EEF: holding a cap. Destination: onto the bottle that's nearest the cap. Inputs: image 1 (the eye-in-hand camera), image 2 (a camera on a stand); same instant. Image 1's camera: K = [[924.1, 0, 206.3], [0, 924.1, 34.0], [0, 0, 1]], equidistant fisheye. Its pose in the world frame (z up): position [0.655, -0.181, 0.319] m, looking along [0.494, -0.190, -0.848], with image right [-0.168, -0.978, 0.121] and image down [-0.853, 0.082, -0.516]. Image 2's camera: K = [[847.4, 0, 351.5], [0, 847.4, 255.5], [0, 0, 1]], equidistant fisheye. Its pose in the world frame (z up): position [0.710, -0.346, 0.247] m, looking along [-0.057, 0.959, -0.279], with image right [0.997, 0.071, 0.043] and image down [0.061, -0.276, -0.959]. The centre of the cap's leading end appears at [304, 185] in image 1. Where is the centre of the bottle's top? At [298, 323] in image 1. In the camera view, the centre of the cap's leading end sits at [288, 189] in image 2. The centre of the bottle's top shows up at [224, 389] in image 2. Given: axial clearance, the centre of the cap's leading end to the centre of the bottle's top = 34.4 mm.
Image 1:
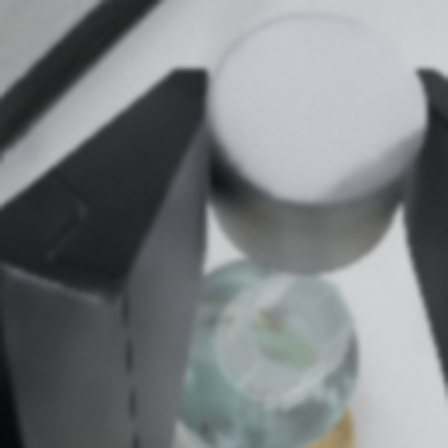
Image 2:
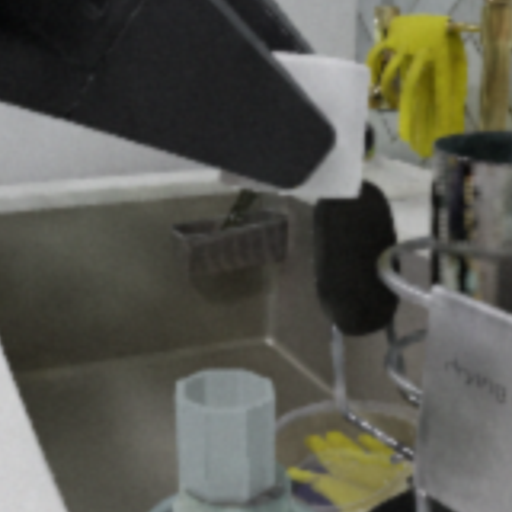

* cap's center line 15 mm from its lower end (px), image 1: [313, 128]
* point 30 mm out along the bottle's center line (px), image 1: [350, 266]
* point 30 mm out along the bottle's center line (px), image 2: [223, 219]
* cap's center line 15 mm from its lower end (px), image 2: [298, 97]
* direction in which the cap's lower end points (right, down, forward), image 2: [-0.11, 0.98, 0.14]
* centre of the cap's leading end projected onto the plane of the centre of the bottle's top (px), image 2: [284, 382]
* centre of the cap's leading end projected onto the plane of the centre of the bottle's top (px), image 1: [255, 268]
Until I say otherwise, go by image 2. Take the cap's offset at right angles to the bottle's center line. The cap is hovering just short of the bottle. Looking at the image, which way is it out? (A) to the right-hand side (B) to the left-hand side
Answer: A
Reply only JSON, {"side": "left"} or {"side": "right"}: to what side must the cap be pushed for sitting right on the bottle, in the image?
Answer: {"side": "left"}
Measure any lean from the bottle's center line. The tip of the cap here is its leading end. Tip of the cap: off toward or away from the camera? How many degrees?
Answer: Toward, 8°
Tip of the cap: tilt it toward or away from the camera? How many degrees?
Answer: Away, 8°
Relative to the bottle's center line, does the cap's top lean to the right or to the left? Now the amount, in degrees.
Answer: 4° right
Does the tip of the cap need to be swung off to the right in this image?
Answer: Yes.
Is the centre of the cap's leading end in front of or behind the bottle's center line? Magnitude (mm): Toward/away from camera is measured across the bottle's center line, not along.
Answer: 3.0 mm behind
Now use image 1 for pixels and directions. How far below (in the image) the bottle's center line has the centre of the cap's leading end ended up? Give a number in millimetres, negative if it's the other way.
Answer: -8.7
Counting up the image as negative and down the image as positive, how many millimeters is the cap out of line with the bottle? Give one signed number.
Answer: -8.7 mm
